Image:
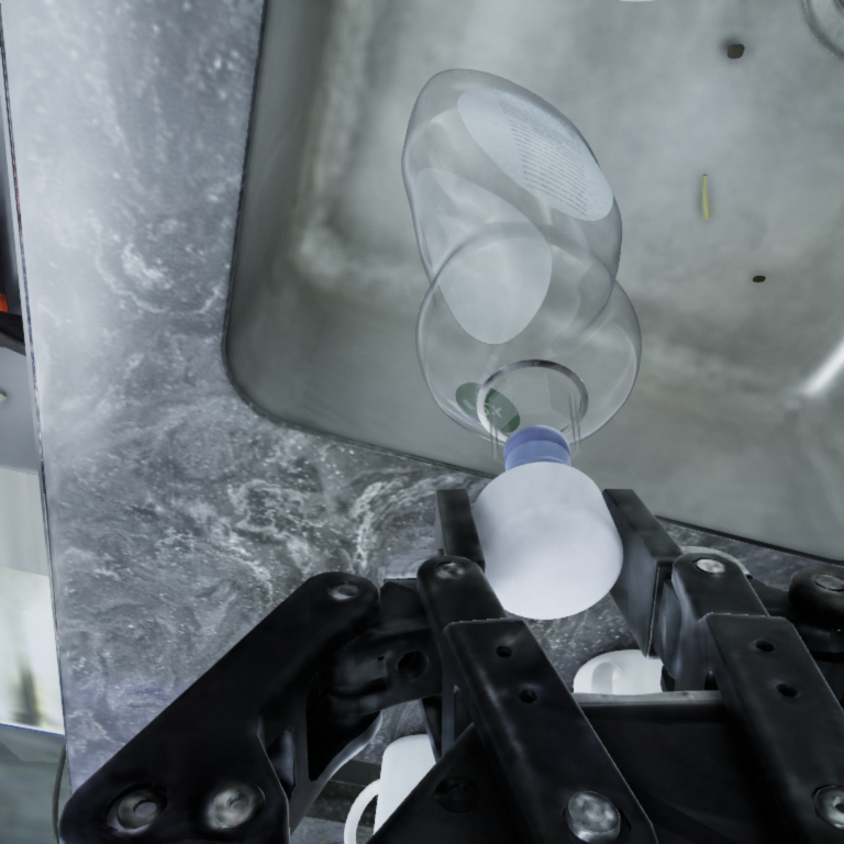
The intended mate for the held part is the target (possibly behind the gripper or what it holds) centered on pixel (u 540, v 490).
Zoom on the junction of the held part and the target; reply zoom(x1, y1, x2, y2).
zoom(380, 350, 660, 630)
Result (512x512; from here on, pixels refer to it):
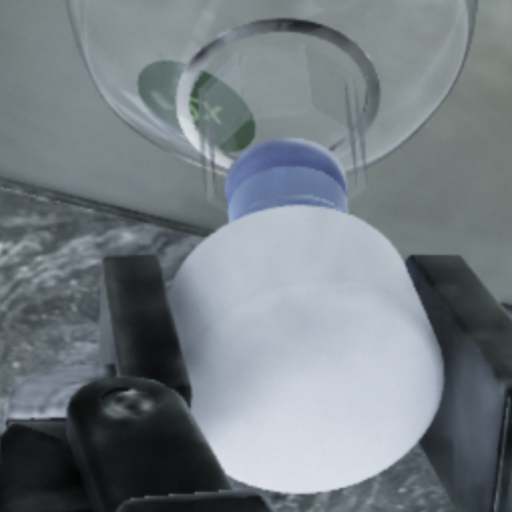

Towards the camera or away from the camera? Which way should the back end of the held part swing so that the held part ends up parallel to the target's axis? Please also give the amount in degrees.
Away, 12.6°

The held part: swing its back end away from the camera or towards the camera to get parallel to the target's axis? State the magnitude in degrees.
Away, 12.6°

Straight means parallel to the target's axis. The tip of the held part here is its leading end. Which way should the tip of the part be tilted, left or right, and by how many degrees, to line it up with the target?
Right, 7.2 degrees

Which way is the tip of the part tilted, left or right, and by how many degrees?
Left, 7.2 degrees

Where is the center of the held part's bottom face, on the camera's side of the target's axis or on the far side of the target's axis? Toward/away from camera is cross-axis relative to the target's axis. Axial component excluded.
Camera's side

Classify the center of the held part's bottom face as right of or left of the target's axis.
Left
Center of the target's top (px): (292, 256)
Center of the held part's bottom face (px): (287, 310)
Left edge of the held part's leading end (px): (165, 327)
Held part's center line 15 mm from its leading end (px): (310, 383)
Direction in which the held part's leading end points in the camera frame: [-0.03, -0.46, 0.89]
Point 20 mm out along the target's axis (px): (303, 371)
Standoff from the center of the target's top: 12.9 mm
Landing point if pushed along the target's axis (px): (281, 238)
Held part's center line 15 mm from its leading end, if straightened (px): (296, 404)
